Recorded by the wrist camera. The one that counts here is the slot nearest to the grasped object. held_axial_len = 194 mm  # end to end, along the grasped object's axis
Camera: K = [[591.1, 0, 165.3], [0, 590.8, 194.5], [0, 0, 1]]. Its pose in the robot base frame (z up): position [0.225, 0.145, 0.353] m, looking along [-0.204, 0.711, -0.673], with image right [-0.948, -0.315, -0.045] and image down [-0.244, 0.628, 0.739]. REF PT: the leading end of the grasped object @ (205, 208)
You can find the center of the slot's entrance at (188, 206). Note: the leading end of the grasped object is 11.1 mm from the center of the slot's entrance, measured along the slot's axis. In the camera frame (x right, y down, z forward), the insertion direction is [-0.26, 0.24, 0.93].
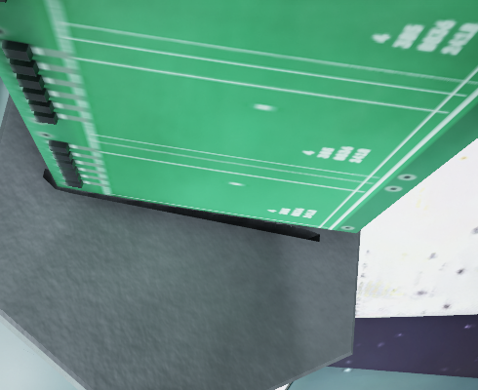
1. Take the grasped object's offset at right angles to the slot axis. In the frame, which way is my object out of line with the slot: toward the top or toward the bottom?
bottom

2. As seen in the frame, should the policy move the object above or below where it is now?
Above

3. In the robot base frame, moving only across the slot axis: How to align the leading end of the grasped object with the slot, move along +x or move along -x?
+x

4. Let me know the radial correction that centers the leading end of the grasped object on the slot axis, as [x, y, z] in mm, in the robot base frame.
[1.6, -1.1, -2.4]

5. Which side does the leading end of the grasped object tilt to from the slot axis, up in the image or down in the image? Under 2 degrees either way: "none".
Down

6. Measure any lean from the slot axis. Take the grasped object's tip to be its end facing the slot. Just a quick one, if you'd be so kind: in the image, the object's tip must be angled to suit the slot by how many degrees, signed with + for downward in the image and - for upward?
-3°

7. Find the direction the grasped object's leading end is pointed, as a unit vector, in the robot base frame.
[-0.26, 0.87, -0.41]

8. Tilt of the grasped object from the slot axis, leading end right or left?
Right

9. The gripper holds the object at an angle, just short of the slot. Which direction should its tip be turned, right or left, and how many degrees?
Left, 15 degrees

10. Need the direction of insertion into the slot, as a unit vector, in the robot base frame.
[0.00, 0.90, -0.44]

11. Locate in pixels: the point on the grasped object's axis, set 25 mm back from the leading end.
(213, 176)

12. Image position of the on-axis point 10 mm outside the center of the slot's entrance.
(200, 198)

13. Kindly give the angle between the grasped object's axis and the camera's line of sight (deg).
17

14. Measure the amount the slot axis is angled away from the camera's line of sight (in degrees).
22

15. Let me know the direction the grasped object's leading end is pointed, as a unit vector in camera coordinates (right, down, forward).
[-0.01, 0.31, 0.95]

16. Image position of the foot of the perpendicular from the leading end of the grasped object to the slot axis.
(201, 197)

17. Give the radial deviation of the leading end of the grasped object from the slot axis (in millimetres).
3.1
